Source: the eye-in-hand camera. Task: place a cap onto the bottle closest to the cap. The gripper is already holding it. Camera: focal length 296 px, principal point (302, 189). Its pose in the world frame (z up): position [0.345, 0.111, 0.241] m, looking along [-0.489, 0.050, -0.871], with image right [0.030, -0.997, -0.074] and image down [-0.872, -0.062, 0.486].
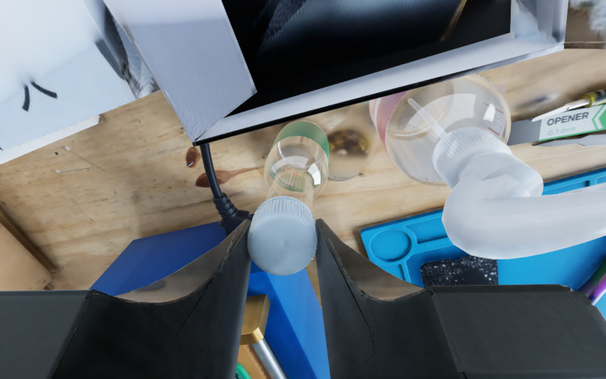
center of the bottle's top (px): (288, 204)
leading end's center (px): (283, 225)
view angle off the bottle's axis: 33°
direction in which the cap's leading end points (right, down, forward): [-0.04, -0.27, 0.96]
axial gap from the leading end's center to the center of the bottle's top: 18.6 mm
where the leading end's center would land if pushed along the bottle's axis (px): (287, 206)
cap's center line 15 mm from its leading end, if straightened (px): (279, 244)
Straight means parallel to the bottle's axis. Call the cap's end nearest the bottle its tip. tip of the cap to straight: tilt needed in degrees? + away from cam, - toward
-15°
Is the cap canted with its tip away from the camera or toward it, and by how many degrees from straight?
Tip away from the camera, 15°
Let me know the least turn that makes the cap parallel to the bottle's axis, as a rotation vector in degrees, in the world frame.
[-6, -14, 0]
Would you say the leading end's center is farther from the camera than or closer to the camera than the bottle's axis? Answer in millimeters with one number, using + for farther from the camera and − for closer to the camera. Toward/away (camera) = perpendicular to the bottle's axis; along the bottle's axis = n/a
0.9
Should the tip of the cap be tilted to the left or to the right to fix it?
The tip should be tilted to the right.
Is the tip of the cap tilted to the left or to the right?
The tip is tilted to the left.
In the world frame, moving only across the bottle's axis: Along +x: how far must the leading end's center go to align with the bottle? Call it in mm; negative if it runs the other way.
0.9
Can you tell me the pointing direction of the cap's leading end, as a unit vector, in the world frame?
[-0.24, 0.11, -0.97]
